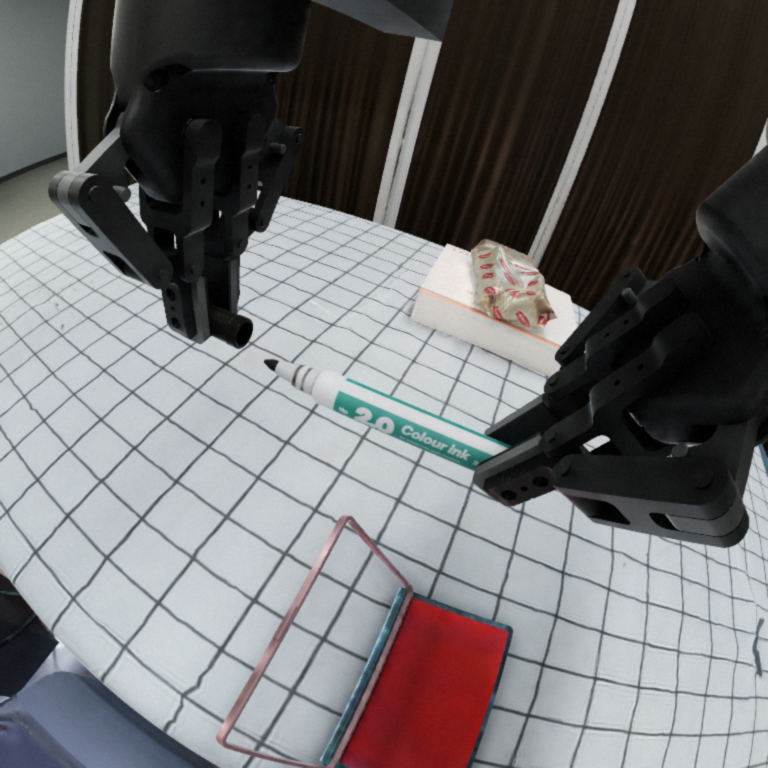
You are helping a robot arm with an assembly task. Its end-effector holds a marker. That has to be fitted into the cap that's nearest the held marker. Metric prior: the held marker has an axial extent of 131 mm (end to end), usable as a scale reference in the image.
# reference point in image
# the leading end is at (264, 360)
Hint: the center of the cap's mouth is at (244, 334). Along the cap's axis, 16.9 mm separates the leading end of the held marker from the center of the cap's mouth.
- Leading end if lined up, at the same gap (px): (272, 346)

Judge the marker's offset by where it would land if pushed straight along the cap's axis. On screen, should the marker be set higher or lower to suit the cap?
higher

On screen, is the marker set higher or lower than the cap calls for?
lower

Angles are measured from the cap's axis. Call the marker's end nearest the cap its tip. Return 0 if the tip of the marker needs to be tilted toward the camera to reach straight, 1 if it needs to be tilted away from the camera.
1
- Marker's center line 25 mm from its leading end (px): (310, 381)
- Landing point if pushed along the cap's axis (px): (236, 348)
